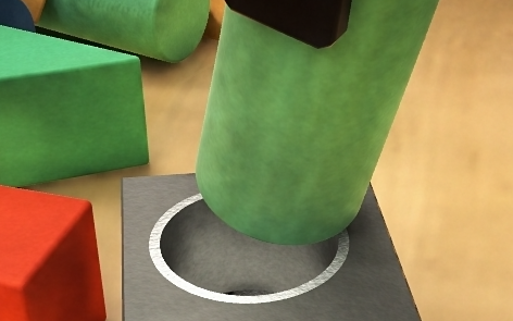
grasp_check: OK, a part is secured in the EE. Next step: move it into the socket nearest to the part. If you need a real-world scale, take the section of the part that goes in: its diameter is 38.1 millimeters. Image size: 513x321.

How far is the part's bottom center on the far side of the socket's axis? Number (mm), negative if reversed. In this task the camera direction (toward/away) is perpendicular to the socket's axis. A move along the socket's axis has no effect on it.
12.4

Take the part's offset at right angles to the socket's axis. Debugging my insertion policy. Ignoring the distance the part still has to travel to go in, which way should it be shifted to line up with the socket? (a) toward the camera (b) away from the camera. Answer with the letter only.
a

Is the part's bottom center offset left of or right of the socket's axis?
Right

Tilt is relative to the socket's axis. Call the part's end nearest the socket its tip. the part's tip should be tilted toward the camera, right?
yes

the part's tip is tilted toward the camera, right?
no

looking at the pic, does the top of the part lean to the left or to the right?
right

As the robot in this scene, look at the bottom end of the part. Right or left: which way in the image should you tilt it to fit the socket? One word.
right

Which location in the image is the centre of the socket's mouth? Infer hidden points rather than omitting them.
(249, 239)

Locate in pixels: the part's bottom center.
(279, 181)

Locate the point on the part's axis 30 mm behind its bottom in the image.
(307, 81)

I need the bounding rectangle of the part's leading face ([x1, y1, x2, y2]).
[194, 121, 361, 247]

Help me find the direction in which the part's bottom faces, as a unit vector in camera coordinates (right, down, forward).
[-0.18, 0.62, 0.76]

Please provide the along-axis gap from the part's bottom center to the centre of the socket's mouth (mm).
7.0 mm

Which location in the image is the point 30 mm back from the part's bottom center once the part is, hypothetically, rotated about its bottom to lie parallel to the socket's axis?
(279, 58)

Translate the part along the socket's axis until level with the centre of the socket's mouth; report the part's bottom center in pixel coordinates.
(279, 207)

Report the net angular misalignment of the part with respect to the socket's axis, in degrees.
18 degrees
